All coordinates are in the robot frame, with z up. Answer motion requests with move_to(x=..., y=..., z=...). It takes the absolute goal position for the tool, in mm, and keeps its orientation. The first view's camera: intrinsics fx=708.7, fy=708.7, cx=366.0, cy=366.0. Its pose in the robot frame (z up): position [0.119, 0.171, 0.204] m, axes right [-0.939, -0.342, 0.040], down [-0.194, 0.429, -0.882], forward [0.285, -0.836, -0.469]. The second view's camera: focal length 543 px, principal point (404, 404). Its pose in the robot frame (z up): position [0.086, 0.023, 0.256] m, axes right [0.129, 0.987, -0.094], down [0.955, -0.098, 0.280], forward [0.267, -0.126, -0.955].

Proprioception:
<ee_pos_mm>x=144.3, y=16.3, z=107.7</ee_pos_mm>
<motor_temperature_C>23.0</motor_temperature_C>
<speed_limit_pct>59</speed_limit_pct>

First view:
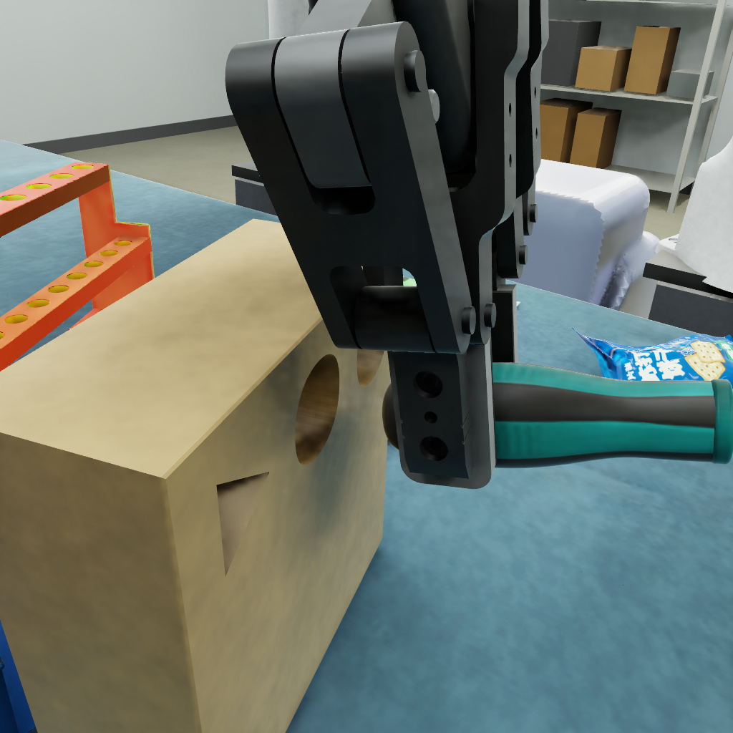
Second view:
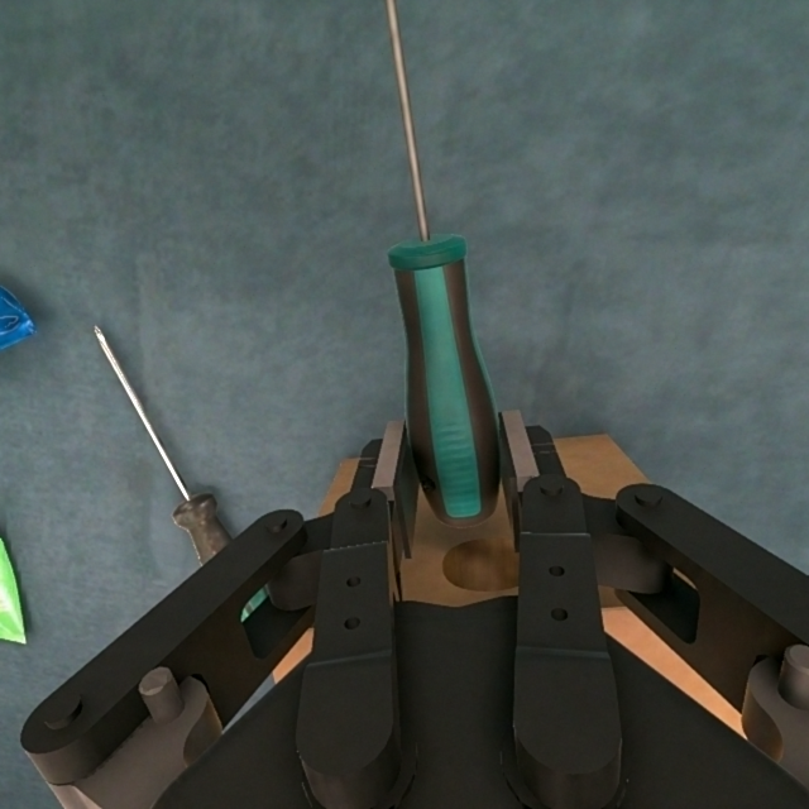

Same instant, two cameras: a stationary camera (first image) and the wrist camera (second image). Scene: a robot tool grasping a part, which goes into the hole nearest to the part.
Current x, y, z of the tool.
x=144.3, y=16.3, z=107.7

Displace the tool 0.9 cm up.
move_to(x=144.3, y=16.3, z=116.7)
